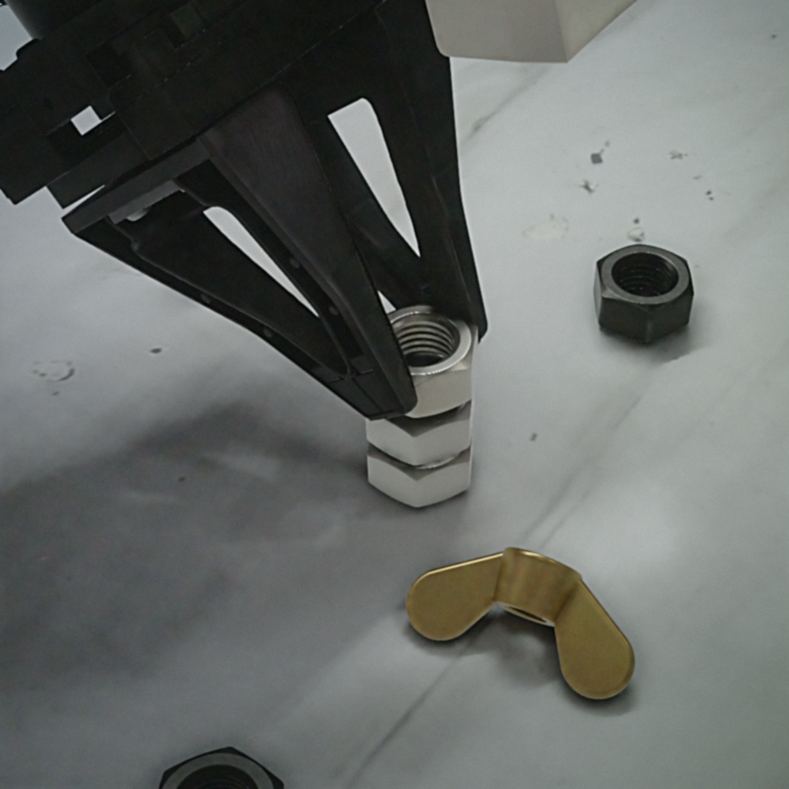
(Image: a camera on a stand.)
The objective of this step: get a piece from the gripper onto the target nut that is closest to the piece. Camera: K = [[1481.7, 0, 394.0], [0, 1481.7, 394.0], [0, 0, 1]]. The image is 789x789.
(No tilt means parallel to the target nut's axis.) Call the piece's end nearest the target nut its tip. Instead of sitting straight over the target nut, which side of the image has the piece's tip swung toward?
Right
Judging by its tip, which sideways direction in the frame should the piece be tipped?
Left
